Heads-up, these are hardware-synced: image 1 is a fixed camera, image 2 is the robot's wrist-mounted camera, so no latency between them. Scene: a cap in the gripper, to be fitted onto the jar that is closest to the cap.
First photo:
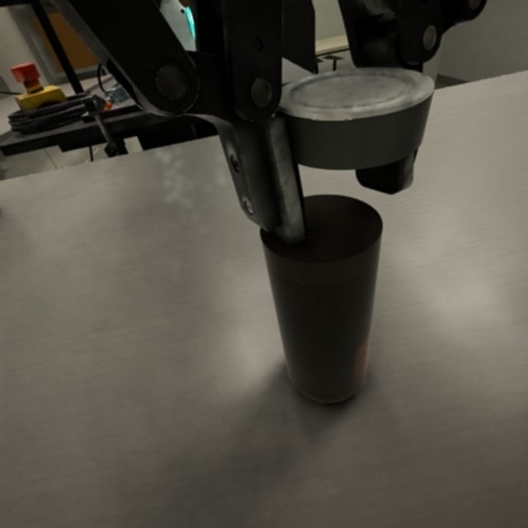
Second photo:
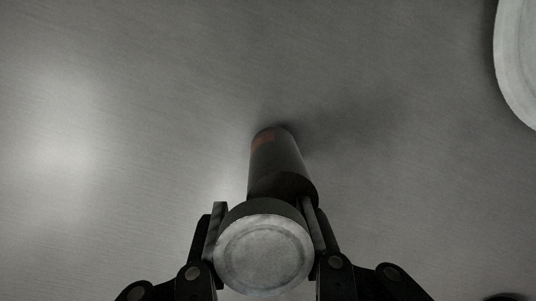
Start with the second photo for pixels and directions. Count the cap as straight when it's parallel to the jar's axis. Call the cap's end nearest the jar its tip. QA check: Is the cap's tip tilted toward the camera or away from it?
The tip is tilted 3° away from the camera.
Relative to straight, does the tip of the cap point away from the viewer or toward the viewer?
away
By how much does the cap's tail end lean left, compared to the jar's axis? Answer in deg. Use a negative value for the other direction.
0
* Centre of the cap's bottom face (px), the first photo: (346, 137)
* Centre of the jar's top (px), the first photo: (318, 223)
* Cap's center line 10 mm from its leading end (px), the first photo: (348, 99)
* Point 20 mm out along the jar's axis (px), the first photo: (315, 166)
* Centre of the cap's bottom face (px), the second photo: (263, 237)
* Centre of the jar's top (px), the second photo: (282, 204)
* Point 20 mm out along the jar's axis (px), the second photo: (286, 228)
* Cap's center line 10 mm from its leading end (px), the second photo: (264, 253)
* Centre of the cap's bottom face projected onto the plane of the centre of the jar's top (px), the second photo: (262, 204)
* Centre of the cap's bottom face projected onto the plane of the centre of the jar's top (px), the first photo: (344, 211)
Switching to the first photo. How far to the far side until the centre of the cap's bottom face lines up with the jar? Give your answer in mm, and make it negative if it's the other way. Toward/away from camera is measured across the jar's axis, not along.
-6.8
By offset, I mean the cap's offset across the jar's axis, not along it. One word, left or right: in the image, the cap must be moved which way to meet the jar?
left
